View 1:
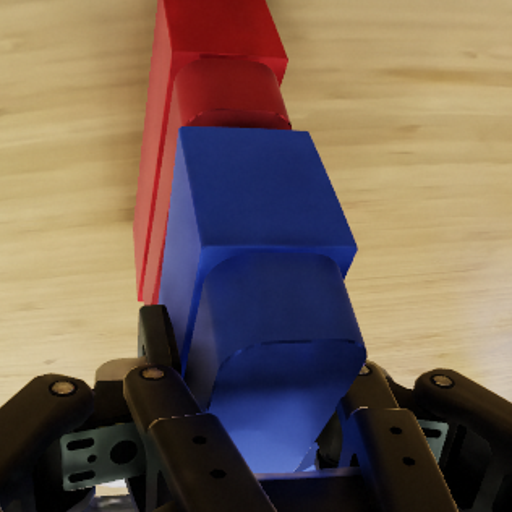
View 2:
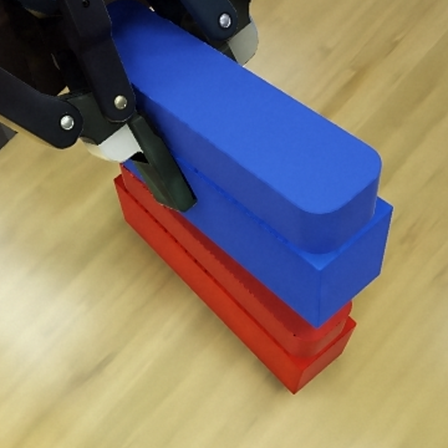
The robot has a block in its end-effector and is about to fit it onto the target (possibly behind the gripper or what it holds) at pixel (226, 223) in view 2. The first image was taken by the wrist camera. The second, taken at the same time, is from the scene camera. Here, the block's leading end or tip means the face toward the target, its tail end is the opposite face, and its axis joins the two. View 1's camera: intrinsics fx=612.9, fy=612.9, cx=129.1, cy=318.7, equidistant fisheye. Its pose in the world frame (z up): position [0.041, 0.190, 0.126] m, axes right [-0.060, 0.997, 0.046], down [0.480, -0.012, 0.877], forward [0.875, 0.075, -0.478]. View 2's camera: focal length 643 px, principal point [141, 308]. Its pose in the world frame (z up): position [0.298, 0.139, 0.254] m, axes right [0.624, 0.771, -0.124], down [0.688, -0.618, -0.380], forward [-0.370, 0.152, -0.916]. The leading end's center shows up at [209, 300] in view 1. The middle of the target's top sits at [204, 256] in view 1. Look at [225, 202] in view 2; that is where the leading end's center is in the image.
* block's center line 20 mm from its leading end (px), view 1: [218, 356]
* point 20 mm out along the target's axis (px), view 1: [211, 312]
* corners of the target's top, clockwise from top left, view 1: [184, 107], [302, 114], [213, 343], [143, 344]
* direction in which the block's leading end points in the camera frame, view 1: [-0.06, -0.80, 0.60]
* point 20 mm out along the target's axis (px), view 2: [225, 197]
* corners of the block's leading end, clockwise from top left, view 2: [101, 146], [155, 105], [381, 273], [317, 329]
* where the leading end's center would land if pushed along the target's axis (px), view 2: [225, 223]
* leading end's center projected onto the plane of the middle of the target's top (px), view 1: [203, 256]

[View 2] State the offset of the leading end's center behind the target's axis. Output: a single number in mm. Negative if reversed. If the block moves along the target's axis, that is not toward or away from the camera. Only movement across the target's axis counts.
-0.1

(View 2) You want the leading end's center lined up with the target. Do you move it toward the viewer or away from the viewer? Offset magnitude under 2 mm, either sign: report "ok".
ok

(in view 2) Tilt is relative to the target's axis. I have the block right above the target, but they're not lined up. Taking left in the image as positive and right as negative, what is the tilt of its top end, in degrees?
5.4°

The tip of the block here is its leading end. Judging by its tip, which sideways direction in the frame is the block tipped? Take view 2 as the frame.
Right

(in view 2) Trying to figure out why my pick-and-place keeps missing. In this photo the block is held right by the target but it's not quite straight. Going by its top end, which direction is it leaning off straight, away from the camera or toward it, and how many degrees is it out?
Away from the camera, 6.3°

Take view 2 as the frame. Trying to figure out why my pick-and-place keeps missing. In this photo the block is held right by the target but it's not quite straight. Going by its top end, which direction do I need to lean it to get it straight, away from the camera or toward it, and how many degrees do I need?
Toward the camera, 6.3°

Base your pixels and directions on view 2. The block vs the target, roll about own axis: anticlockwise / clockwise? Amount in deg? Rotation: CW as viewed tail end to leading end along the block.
0.8° anticlockwise
